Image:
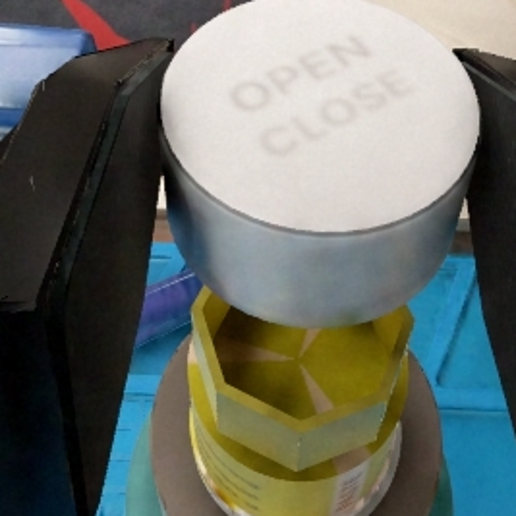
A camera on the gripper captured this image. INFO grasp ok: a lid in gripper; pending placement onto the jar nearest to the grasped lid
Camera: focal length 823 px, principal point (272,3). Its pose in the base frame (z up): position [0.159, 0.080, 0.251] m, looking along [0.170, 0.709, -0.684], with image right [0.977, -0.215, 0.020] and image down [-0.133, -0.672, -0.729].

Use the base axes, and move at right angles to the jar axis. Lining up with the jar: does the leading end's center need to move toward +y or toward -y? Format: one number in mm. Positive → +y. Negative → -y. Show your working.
Move to the right ≈ 0.4 mm, along [0.95, -0.32, 0.00]
Move away from the viewer ≈ -3.7 mm, along [0.32, 0.95, 0.00]
y: 0.4 × -0.32 + -3.7 × 0.95 = -3.6 mm
Answer: -3.6
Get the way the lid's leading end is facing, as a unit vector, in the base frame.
[-0.01, -0.03, -1.00]
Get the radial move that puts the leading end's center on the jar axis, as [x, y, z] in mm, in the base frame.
[-0.8, -3.6, 0.0]
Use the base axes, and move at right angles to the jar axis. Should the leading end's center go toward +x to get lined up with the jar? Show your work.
Move to the right ≈ 0.4 mm, along [0.95, -0.32, 0.00]
Move away from the viewer ≈ -3.7 mm, along [0.32, 0.95, 0.00]
x: 0.4 × 0.95 + -3.7 × 0.32 = -0.8 mm
Answer: No
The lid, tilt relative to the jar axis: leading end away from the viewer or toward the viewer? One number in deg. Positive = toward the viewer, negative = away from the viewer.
2
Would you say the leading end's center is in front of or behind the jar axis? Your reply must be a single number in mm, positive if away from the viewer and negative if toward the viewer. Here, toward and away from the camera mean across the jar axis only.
3.7
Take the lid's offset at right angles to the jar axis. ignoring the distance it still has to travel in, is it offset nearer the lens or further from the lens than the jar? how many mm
further from the lens, 3.7 mm
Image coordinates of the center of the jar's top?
(302,313)
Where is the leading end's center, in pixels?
(310,191)
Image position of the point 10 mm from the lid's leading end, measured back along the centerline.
(315,137)
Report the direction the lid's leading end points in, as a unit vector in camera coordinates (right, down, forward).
[-0.02, 0.75, 0.66]
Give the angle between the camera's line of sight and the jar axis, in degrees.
26
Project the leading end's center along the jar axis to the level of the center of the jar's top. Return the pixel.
(302,288)
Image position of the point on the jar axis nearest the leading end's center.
(311,218)
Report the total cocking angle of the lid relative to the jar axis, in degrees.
2
